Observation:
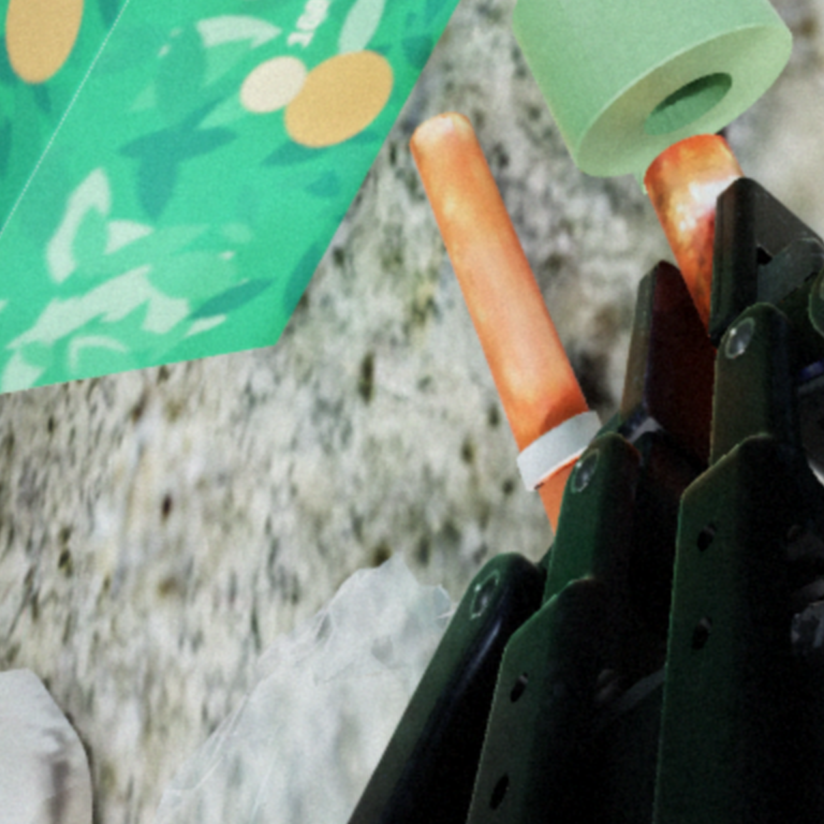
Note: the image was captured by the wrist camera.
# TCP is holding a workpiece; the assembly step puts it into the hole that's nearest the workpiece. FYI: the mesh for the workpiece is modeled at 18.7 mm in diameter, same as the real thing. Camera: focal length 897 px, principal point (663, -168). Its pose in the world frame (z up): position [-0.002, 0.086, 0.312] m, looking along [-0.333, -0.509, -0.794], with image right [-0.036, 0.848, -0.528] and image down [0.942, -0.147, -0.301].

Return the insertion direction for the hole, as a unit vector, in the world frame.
[-0.81, -0.59, 0.00]
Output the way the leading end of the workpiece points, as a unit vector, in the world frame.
[-0.75, -0.61, -0.24]
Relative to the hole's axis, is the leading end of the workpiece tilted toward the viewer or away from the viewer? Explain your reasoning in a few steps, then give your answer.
Leading end at (687, 166)
10 mm back along its center line: (707, 209)
If it were straight, that would be at (712, 211)
The difference has a component of 3.2 px toward the viewer
At about 1.33 px/mm, that's 3.2 / 1.33 = 2.4 mm
Its rear end leans asin(2.4 / 10) = 14° that way, so its leading end points away from the viewer
Answer: Away
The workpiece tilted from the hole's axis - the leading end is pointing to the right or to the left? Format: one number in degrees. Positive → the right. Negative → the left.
3
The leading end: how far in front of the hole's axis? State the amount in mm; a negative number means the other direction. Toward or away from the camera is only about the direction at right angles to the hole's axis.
-3.1
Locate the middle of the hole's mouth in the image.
(688, 104)
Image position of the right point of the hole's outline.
(732, 77)
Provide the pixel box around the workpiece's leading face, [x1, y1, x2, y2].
[643, 133, 730, 197]
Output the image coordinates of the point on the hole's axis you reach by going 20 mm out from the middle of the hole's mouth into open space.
(739, 192)
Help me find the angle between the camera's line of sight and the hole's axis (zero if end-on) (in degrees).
70
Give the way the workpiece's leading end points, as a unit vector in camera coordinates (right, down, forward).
[-0.37, -0.55, 0.75]
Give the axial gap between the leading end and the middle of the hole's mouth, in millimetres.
9.5
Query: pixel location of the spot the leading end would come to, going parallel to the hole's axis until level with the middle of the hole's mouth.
(665, 125)
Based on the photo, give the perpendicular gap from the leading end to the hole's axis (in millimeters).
7.0
